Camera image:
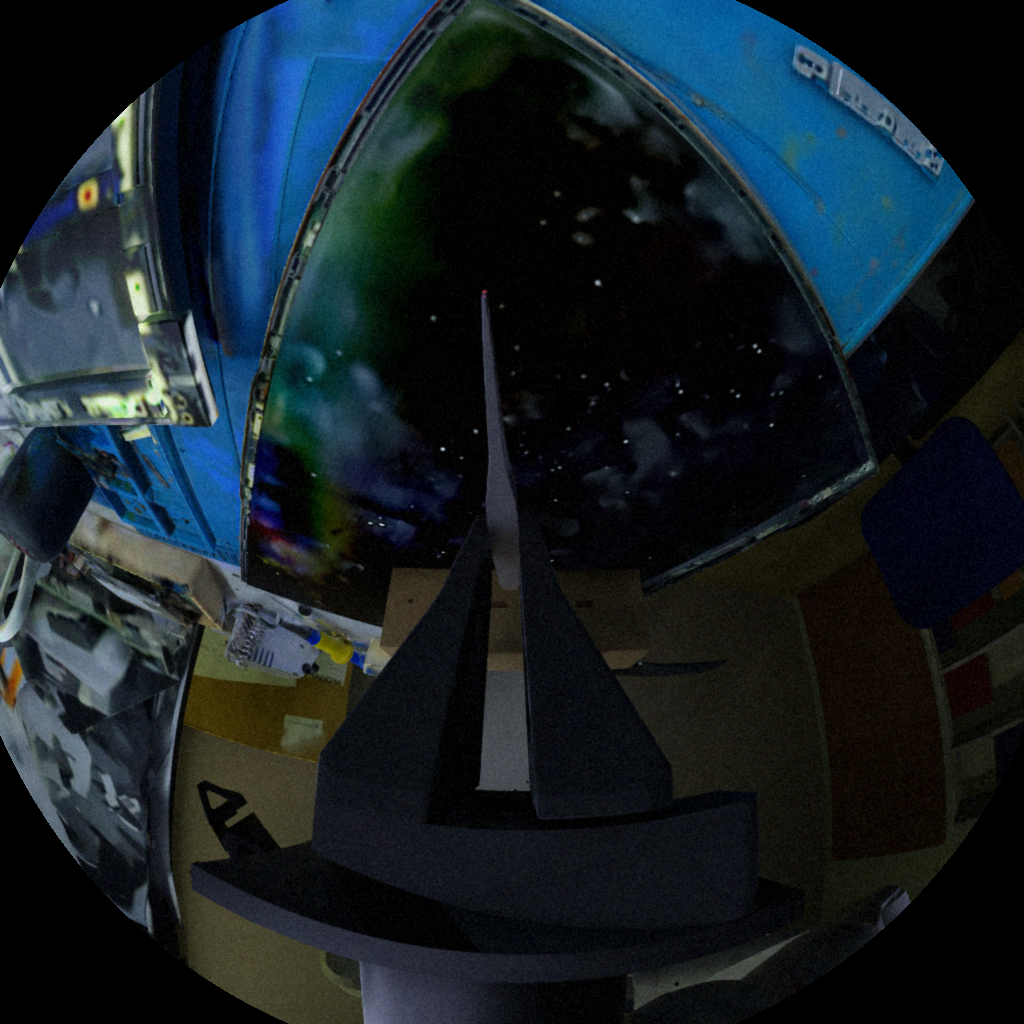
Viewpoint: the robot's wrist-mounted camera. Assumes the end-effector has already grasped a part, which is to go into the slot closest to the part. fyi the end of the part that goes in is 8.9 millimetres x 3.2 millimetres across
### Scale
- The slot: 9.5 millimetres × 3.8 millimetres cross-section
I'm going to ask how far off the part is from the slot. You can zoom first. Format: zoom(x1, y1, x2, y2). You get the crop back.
zoom(460, 520, 560, 620)
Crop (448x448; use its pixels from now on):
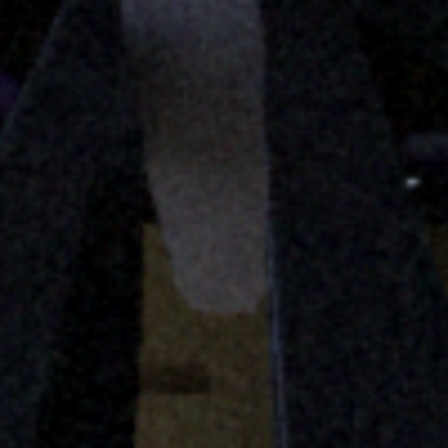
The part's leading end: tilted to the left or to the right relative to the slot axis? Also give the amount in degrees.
1° right
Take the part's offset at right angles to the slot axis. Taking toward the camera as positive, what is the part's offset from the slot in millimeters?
3.0 mm
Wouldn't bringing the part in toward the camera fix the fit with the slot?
No
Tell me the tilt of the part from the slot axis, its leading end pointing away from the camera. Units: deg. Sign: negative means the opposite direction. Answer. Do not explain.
6
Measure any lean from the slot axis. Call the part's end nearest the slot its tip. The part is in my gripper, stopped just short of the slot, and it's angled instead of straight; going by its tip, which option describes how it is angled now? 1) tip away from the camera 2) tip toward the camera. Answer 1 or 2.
1
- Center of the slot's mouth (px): [163, 376]
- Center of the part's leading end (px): [224, 299]
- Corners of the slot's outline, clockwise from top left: [118, 359], [209, 360], [209, 394], [116, 392]
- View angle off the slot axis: 22°
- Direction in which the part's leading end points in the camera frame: [0.03, 0.49, 0.87]
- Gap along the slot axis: 24.6 mm
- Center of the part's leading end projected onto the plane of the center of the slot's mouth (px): [229, 397]
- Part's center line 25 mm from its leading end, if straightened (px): [217, 166]
